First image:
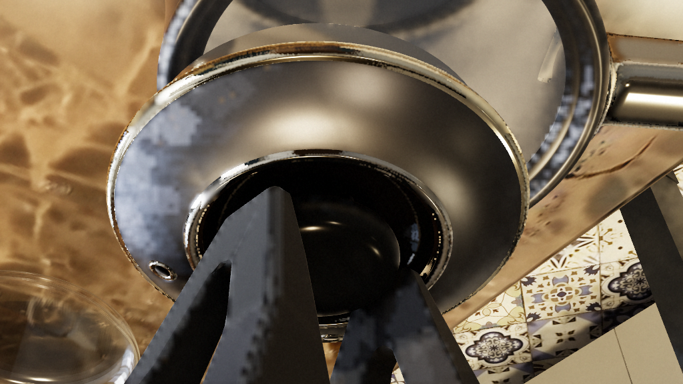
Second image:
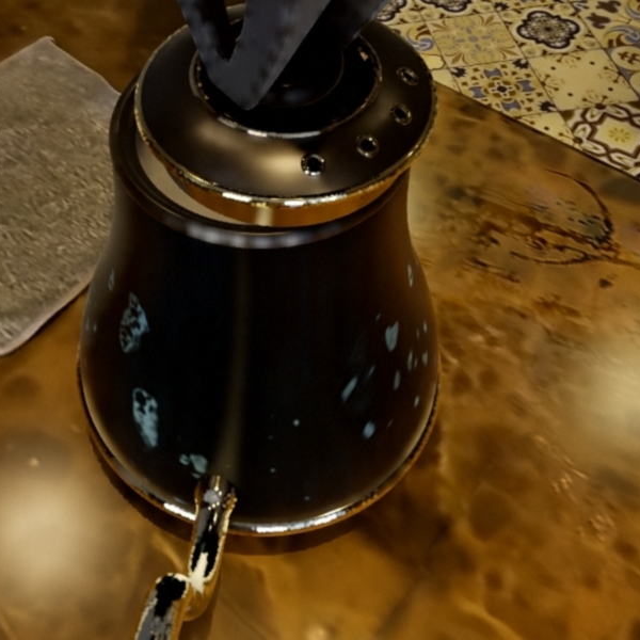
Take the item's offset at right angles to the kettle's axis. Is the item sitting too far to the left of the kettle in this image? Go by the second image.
No
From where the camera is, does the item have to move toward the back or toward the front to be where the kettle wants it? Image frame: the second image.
back
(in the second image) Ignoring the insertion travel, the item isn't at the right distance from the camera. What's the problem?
It's too close to the camera.
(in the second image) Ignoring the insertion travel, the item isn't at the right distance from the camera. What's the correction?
Move it farther from the camera.
